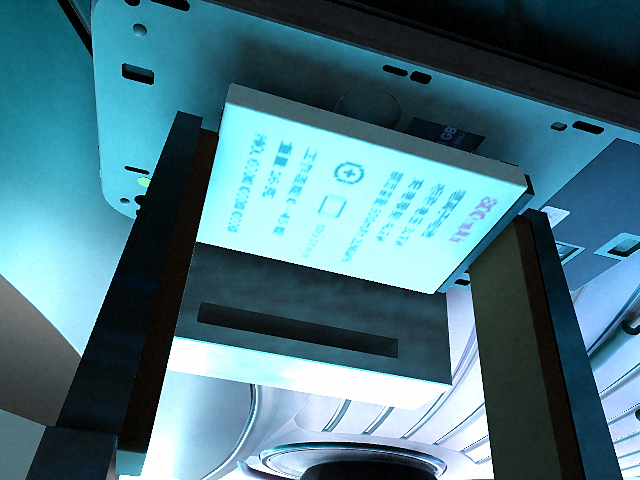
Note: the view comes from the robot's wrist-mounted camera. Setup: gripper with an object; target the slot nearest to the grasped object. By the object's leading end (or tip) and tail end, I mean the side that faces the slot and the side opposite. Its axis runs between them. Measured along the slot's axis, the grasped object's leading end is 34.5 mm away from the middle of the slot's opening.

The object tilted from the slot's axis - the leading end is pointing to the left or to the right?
left
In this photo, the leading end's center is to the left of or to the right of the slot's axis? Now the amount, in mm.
left, 5 mm
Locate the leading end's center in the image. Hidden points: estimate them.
[323, 261]
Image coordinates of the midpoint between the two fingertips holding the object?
[359, 200]
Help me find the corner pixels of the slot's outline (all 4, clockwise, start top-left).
[200, 301], [397, 339], [398, 358], [196, 321]
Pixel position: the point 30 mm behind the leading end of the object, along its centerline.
[384, 153]
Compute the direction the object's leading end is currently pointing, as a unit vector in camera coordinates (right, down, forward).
[-0.31, 0.60, 0.74]
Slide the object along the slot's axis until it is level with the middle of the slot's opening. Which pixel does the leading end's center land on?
[284, 328]
